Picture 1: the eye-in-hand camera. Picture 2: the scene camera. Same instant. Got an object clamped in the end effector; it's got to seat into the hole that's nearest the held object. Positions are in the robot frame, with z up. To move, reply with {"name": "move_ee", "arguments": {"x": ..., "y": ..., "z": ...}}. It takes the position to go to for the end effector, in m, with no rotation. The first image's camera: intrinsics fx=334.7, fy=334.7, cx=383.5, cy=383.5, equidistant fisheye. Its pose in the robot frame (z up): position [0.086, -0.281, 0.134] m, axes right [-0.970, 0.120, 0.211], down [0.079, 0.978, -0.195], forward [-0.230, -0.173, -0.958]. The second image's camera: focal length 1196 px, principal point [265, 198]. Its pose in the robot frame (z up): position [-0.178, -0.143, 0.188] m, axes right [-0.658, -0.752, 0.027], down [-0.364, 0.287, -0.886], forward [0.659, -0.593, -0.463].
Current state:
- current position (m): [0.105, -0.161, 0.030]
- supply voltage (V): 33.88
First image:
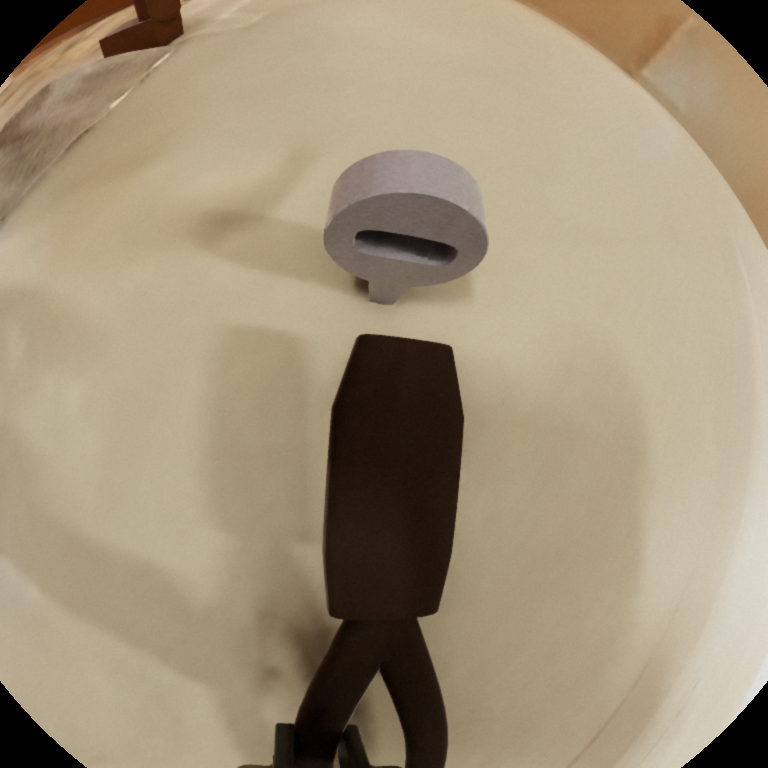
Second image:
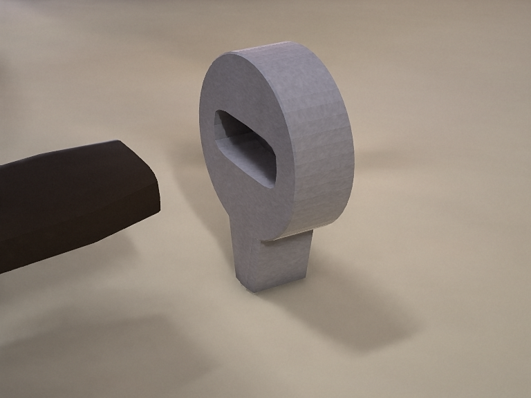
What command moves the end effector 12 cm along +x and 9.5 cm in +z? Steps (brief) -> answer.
Now at [0.105, -0.161, 0.030]
Move by [0.120, 0.000, 0.095]
x: 0.105 + 0.120 = 0.225
y: -0.161 + 0.000 = -0.161
z: 0.030 + 0.095 = 0.125
Answer: {"name": "move_ee", "arguments": {"x": 0.225, "y": -0.161, "z": 0.125}}
